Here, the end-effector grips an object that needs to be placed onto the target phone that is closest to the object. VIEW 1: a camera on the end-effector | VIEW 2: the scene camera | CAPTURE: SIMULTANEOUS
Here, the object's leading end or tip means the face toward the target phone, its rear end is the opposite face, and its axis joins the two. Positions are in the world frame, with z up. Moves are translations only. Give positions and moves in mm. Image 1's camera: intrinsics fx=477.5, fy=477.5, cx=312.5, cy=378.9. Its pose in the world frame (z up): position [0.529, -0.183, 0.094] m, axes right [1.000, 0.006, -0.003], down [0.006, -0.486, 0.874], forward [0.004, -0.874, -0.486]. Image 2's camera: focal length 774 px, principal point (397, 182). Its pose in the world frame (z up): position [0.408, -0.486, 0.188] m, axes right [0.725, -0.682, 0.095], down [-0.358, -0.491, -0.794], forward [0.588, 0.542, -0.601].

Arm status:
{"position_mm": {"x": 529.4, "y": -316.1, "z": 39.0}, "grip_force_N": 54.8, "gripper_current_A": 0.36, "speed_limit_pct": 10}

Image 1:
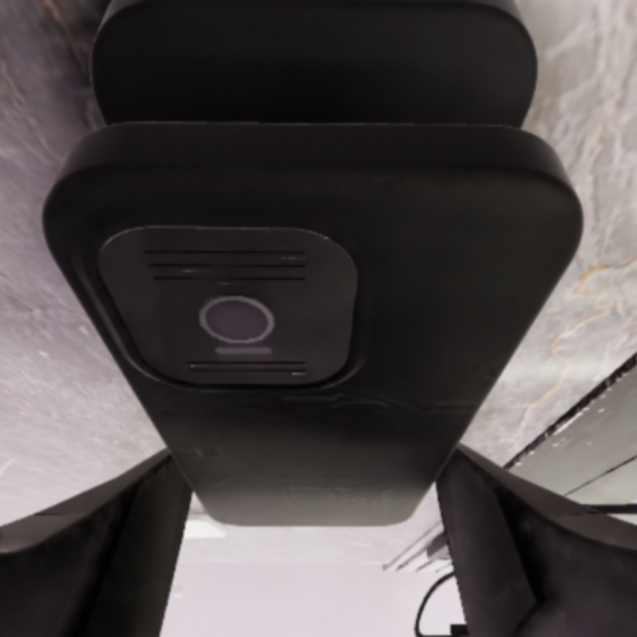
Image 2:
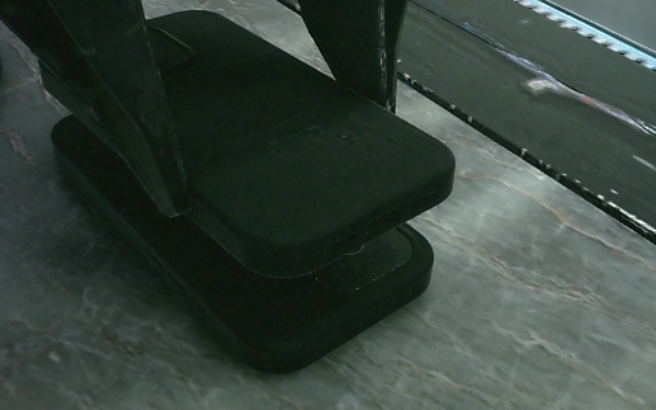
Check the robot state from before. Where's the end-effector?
{"x": 529.4, "y": -316.1, "z": 39.0}
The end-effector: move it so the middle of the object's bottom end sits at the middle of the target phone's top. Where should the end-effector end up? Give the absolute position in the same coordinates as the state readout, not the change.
{"x": 529.5, "y": -313.0, "z": 14.3}
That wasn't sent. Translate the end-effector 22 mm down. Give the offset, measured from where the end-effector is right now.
{"x": 0.0, "y": 0.0, "z": -22.0}
